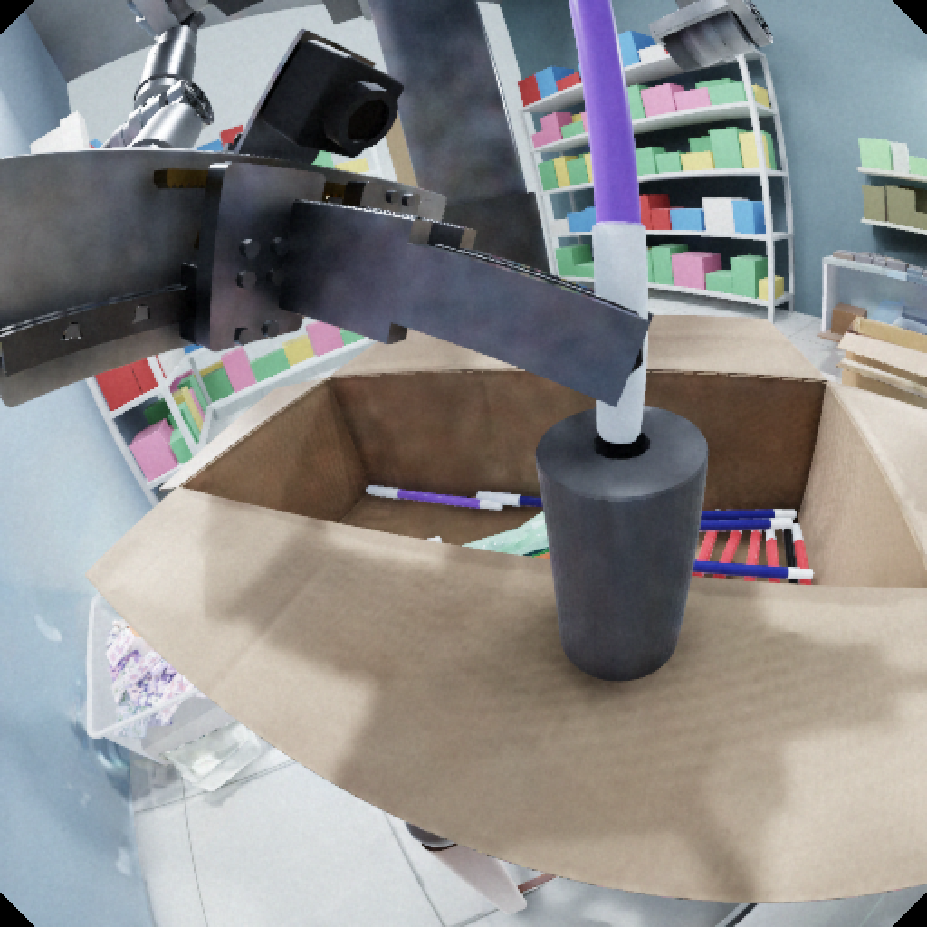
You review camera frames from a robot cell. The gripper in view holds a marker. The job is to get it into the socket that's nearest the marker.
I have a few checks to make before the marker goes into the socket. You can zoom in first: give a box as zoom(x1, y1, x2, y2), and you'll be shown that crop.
zoom(520, 350, 710, 540)
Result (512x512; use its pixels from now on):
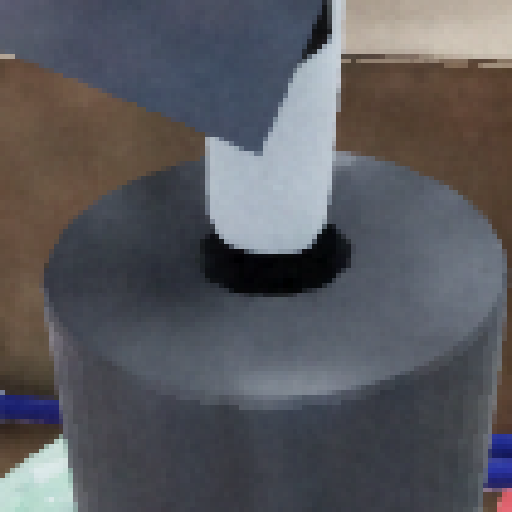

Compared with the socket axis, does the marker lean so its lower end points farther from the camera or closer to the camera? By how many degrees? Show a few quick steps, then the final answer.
If it were straight, the marker would be seen about 60° from end-on
It's seen about 70° from end-on
Its top leans 70 - 60 = 10° farther from the camera, so its lower end points closer to the camera
Answer: Closer, 10°

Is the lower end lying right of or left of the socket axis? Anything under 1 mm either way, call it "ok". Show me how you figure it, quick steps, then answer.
Lower end at x=266, y=235, socket at x=273, y=252
Gap along the axis ≈ 1.1 mm
Pushed straight in, it lands at x=266, y=248
Its miss has a component of 6.8 px left
Scale that way ≈ 13.44 px/mm
Offset = 6.8 / 13.44 = 0.5 mm
Answer: ok

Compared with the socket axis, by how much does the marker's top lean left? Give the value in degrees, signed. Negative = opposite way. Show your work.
Lower end at x=266, y=235
10 mm back along its center line: x=272, y=101
If it were straight, that would be at x=258, y=110
The difference has a component of 14.7 px right
At about 14.13 px/mm, that's 14.7 / 14.13 = 1.0 mm
Its top leans asin(1.0 / 10) = 6° that way, so its lower end points left
Answer: -6
